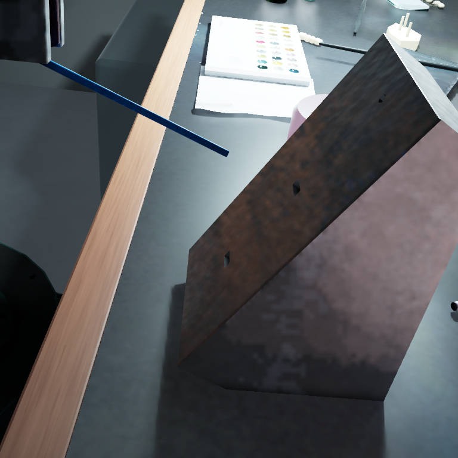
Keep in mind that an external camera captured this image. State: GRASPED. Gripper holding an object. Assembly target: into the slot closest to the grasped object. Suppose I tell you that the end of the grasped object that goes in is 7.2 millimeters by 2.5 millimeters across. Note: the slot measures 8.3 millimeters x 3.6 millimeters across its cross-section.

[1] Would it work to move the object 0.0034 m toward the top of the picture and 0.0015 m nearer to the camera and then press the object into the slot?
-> Not yet. Swing the object's tail end 6 degrees toward the top of the picture, pivoting on its leading end. Turn it 26 degrees clockwise, as seen from its tail end. Then make that move, and guide it straight in.
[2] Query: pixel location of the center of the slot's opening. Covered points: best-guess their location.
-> (296, 187)
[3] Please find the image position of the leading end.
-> (226, 153)
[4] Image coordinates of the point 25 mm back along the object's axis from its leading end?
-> (164, 121)
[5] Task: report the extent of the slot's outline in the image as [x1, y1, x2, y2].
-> [292, 178, 300, 196]
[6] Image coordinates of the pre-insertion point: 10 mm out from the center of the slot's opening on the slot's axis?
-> (275, 173)
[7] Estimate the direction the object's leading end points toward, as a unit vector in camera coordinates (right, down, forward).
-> [0.86, 0.39, 0.32]
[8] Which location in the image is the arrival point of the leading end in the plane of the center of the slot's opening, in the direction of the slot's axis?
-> (289, 194)
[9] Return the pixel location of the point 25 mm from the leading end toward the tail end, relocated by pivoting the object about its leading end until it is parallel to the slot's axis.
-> (167, 115)
